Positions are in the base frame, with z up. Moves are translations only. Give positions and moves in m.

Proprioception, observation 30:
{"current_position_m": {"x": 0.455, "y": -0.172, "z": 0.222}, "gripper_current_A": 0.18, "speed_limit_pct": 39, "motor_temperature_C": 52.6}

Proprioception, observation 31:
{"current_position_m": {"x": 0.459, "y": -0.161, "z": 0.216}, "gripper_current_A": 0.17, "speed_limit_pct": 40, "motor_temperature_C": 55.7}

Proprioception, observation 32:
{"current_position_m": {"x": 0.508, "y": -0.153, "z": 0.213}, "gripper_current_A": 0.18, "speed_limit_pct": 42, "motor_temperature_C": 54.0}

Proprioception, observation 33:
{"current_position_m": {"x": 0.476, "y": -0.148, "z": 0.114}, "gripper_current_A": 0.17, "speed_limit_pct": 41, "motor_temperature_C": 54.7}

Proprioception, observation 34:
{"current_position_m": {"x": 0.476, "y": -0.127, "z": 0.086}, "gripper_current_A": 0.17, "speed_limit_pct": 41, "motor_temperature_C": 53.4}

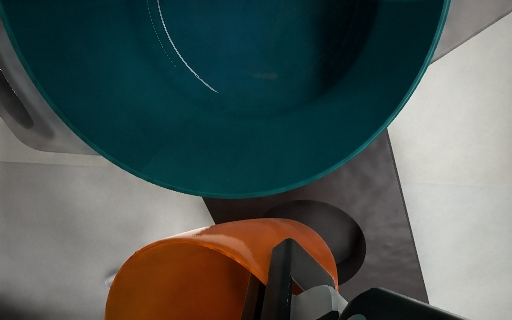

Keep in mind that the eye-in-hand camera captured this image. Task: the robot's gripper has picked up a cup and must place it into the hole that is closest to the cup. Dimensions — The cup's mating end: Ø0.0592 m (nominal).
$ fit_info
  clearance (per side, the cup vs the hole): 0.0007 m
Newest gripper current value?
0.17 A

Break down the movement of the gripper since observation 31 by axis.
{"x": 0.017, "y": 0.034, "z": -0.130}

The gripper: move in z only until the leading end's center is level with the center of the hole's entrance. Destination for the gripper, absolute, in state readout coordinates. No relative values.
{"x": 0.476, "y": -0.127, "z": 0.075}
